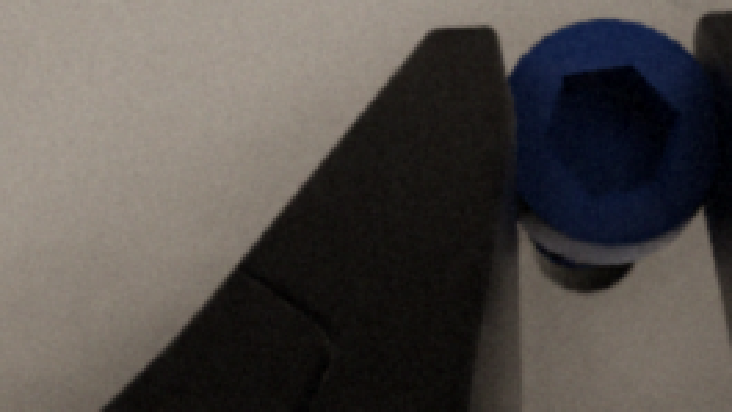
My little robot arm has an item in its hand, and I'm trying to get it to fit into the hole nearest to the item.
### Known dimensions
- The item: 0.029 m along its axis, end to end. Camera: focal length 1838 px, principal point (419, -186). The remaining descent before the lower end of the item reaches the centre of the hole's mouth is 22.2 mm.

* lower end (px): (578, 209)
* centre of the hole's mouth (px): (584, 236)
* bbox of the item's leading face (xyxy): [520, 150, 637, 268]
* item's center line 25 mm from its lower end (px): (606, 140)
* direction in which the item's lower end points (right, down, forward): [0.02, 0.36, 0.93]
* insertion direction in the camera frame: [0.08, 0.48, 0.87]
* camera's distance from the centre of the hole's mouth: 15.6 cm
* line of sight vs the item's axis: 10 degrees
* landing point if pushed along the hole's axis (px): (578, 288)
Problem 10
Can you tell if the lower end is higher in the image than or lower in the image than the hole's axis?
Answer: lower
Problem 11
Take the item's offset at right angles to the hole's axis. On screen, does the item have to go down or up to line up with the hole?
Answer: Up
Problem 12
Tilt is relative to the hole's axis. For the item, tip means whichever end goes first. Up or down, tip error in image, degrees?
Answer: Up 8°
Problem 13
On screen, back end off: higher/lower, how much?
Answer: Lower, 8°
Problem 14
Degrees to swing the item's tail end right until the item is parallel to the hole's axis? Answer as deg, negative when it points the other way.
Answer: -3
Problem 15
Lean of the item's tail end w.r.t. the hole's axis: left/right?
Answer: right
